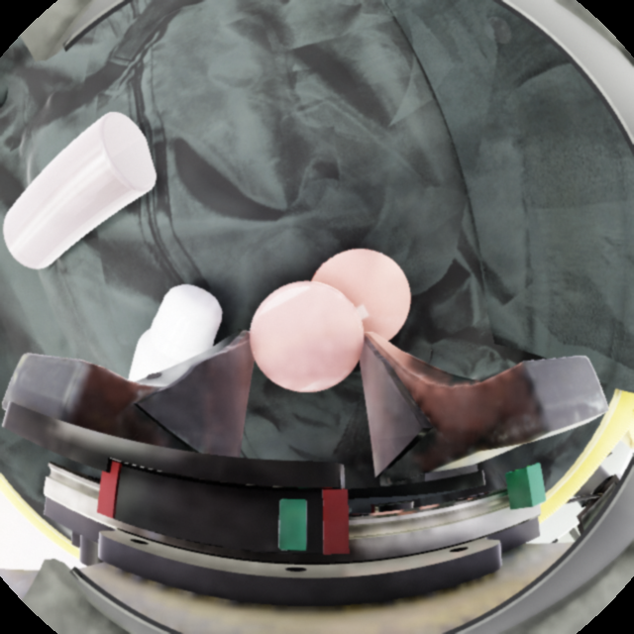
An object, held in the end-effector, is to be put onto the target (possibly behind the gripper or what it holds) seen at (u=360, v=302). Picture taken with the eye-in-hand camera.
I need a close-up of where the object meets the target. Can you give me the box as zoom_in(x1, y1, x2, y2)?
zoom_in(90, 140, 480, 530)
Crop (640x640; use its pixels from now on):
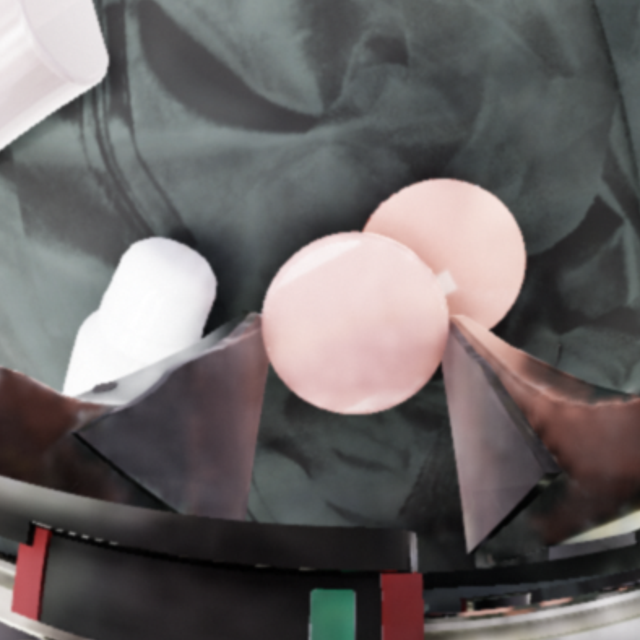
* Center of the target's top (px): (443, 267)
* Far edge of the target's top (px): (461, 344)

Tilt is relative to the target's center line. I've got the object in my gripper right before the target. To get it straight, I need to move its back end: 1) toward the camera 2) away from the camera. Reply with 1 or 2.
2
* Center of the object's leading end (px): (355, 322)

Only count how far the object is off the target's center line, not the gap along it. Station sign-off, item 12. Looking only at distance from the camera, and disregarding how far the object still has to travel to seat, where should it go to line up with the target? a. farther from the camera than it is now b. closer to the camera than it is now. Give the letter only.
b

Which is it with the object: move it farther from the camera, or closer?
Move it closer to the camera, 7.3 mm.
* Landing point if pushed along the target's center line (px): (355, 313)
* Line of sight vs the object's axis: 16°
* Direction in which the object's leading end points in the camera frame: [-0.04, -0.20, 0.98]
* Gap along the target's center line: 7.9 mm
